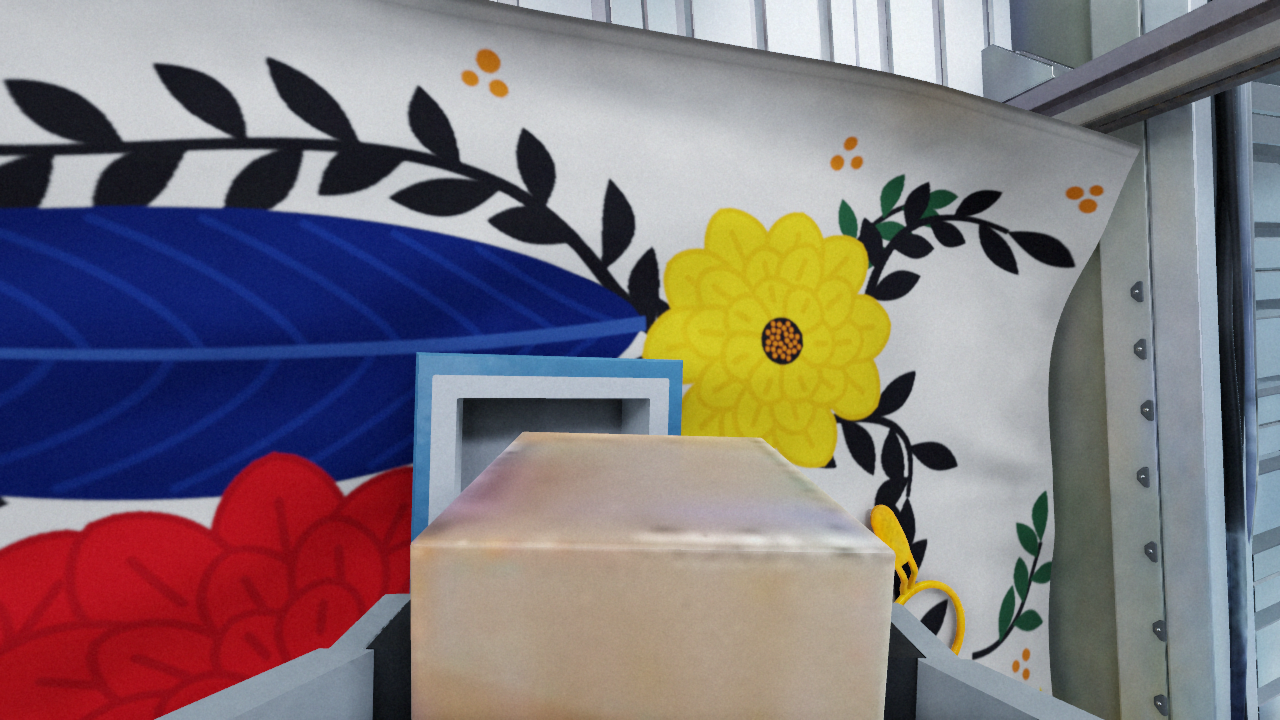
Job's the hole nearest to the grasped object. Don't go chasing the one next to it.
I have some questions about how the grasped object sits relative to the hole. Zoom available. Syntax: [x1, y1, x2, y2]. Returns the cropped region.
[270, 180, 810, 720]
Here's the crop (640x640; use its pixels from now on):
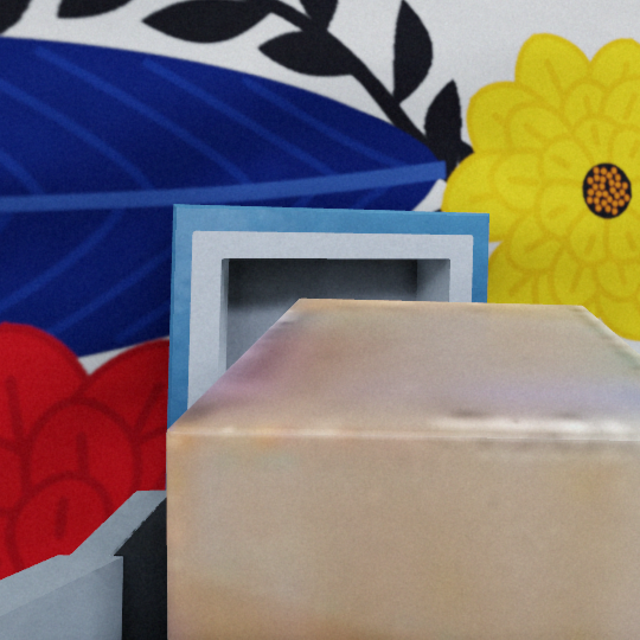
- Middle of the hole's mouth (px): (340, 372)
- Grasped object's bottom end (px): (437, 439)
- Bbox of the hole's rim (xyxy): [214, 258, 450, 501]
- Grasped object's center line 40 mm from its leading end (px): (443, 581)
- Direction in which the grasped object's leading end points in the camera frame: [-0.02, -0.07, 1.00]
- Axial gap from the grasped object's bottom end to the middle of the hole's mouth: 3.51 cm
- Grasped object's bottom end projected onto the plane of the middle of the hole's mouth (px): (398, 387)
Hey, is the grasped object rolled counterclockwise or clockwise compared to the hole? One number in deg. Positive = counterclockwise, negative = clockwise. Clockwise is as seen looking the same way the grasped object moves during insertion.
1
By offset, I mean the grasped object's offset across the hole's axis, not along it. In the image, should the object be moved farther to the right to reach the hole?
No
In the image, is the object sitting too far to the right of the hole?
Yes
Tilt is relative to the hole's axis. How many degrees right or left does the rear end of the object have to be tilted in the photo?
17° right.
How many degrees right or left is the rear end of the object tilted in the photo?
17° left.
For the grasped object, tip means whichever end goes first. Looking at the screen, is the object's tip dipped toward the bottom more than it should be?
No
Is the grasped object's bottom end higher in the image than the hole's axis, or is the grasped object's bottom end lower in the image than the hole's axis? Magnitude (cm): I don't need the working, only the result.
Lower, 0.55 cm
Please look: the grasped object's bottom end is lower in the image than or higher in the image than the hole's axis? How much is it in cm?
Lower, 0.55 cm
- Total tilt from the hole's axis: 17 degrees
